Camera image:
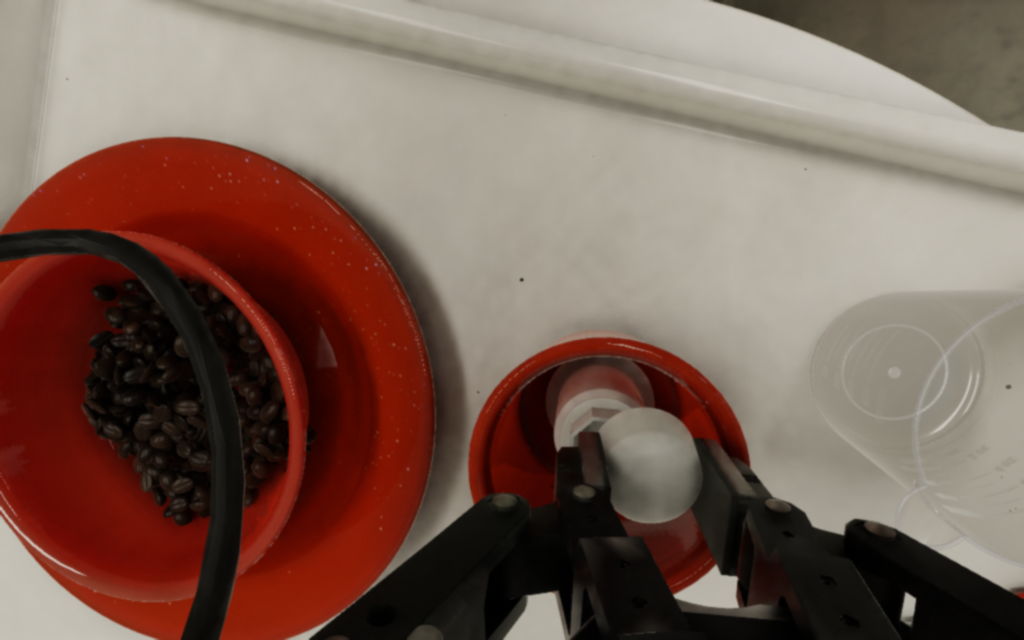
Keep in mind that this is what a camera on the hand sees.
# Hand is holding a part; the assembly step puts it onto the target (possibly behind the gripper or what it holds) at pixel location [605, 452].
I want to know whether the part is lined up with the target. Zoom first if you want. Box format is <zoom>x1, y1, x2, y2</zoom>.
<zoom>520, 310, 780, 570</zoom>
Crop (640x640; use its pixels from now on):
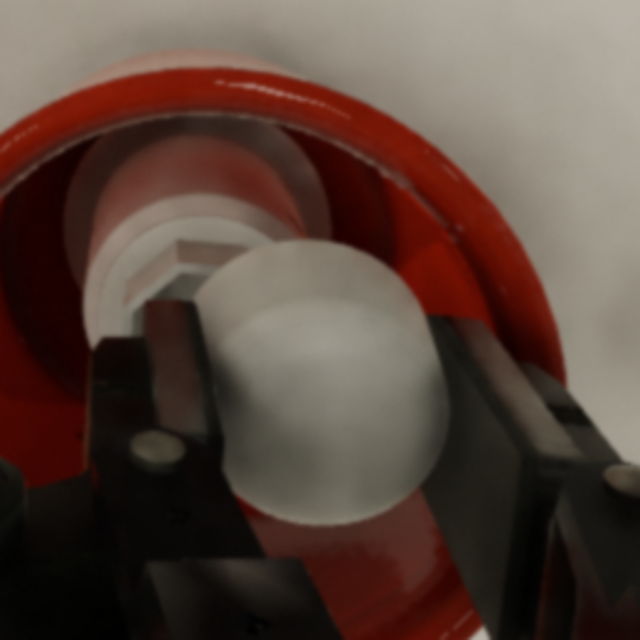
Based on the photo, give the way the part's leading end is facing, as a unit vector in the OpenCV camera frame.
[0.09, -0.25, 0.96]
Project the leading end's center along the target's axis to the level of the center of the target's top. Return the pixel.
(290,318)
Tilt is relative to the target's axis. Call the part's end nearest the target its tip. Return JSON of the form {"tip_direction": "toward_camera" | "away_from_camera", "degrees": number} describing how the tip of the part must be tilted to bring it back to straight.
{"tip_direction": "away_from_camera", "degrees": 9}
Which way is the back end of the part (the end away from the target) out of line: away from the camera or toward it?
Away from the camera
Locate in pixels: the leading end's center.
(302,355)
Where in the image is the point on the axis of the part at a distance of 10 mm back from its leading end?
(315,397)
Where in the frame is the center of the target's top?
(209,351)
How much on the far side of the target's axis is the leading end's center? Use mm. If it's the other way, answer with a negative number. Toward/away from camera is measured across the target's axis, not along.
-2.8
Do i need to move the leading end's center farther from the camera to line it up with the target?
Yes
